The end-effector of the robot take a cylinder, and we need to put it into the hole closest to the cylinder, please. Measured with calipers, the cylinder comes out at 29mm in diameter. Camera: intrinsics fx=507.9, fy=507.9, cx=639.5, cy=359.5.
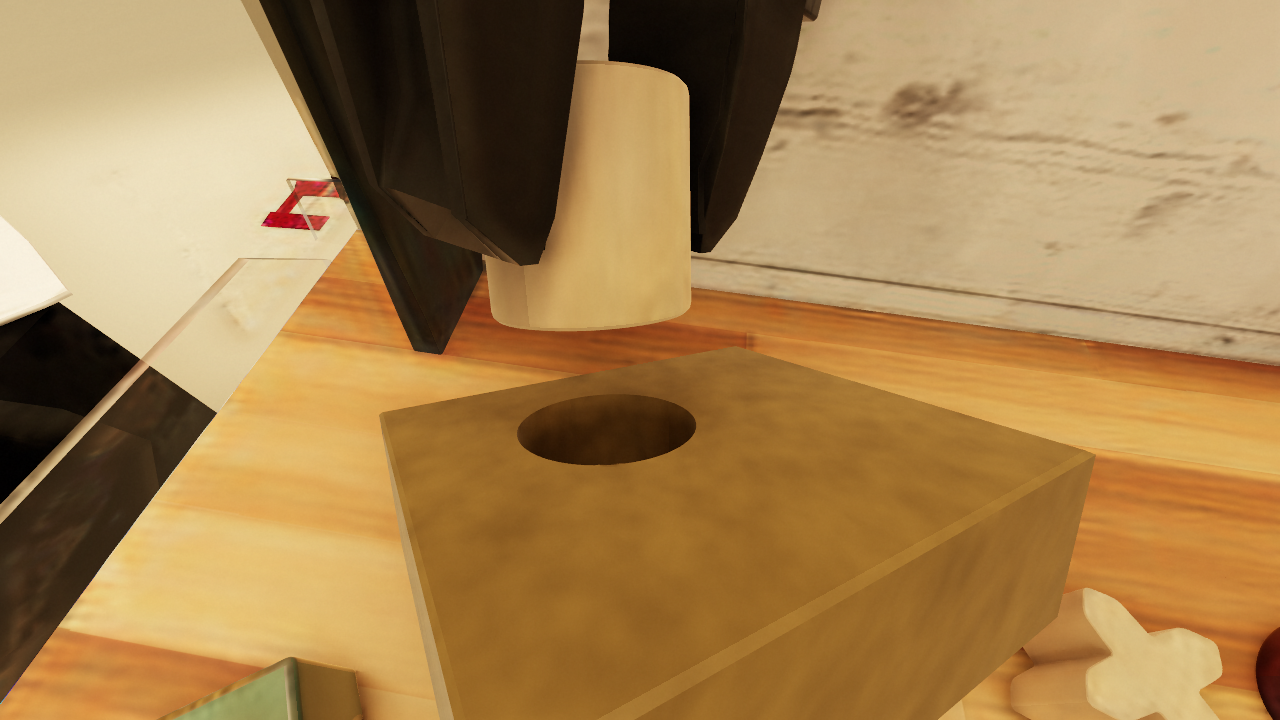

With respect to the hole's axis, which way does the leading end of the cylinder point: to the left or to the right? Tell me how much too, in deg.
right, 1°

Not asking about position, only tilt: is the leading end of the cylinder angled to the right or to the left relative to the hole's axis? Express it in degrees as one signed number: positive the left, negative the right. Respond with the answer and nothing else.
-1

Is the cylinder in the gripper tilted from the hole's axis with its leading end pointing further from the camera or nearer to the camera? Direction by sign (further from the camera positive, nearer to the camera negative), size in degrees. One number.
0

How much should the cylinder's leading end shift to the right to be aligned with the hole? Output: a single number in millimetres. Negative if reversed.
1.4

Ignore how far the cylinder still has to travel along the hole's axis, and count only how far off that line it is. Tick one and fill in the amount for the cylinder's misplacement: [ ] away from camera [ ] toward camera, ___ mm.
Toward camera, 7.0 mm

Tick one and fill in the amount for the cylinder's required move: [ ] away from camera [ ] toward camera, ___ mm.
Away from camera, 7.0 mm
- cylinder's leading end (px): (593, 312)
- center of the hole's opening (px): (607, 423)
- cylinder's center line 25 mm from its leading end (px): (582, 130)
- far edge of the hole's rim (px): (605, 394)
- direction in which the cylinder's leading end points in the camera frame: [0.04, 0.96, 0.26]
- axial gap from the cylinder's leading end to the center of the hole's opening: 20.9 mm
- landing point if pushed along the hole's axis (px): (599, 441)
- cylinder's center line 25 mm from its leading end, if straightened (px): (584, 130)
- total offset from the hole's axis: 7.2 mm
